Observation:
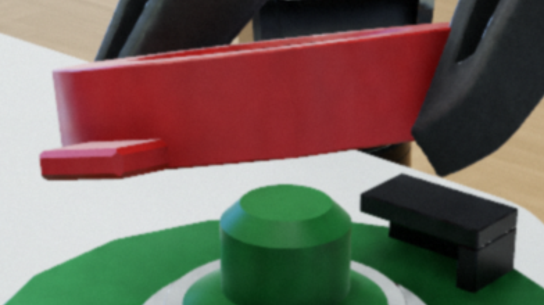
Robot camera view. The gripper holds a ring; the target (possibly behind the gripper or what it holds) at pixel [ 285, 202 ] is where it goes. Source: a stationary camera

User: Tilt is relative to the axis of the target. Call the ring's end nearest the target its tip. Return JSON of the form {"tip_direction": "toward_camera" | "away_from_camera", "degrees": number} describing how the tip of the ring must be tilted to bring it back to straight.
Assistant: {"tip_direction": "away_from_camera", "degrees": 16}
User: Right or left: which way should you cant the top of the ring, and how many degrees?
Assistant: Right, 7 degrees
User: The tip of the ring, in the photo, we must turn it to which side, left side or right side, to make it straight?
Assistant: left
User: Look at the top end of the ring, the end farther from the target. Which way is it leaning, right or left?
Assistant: Left
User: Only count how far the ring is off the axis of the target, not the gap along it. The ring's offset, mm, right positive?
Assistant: -0.8 mm
